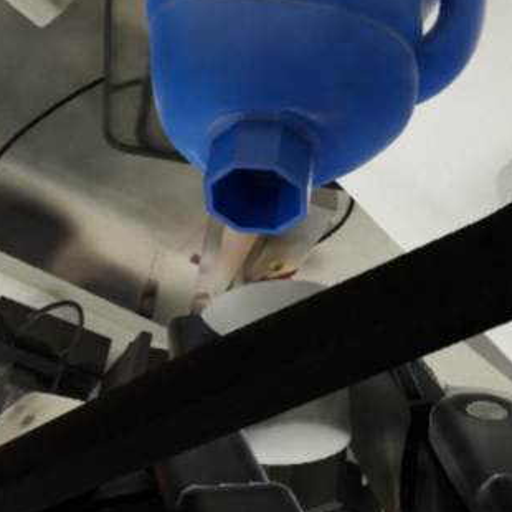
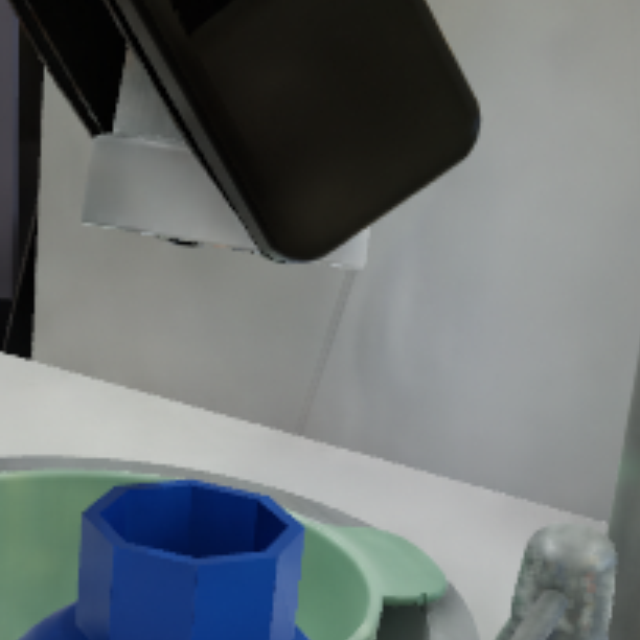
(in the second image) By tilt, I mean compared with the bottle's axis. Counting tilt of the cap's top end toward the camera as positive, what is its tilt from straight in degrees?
-16°

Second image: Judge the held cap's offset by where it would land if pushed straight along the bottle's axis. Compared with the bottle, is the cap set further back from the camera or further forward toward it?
Further back

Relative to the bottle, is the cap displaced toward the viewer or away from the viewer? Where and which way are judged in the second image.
Away from the viewer

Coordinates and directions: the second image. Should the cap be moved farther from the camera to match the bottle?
No

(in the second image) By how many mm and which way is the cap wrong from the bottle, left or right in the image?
0.6 mm right

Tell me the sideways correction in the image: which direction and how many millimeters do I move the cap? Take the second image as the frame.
Left, 0.6 mm

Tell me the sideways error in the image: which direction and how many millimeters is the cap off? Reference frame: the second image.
Right, 0.6 mm

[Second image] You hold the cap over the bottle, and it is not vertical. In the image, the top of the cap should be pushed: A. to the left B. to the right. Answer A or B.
A

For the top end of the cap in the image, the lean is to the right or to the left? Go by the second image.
right
